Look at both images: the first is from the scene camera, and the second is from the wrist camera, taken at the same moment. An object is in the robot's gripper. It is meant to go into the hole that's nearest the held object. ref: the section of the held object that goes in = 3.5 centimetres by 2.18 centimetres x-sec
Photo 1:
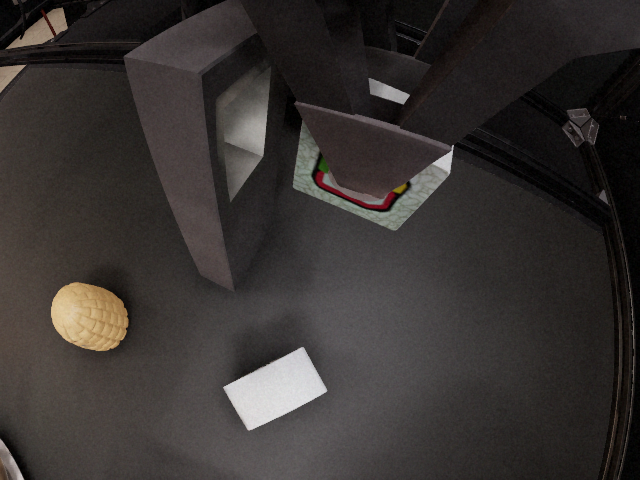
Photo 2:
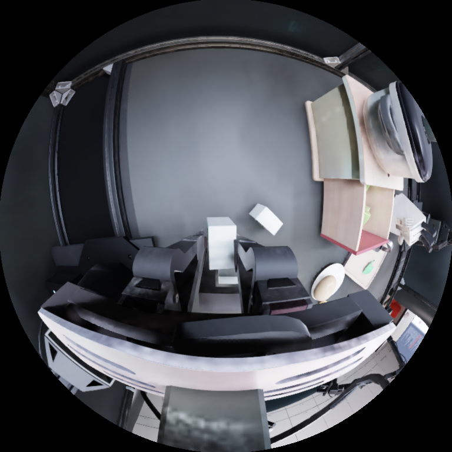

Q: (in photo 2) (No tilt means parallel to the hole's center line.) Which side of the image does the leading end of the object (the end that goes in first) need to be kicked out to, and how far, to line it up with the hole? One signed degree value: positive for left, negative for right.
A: 1.6°

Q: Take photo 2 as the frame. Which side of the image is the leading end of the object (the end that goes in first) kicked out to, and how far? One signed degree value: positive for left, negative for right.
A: -1.6°

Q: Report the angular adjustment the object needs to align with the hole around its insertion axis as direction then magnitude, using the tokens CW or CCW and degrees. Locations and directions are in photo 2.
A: CW 6.7

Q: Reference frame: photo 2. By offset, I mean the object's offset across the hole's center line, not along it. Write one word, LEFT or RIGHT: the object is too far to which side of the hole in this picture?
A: LEFT

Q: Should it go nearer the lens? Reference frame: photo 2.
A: No

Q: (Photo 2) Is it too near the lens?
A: Yes

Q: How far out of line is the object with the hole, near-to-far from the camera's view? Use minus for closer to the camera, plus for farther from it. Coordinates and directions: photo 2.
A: -2 mm
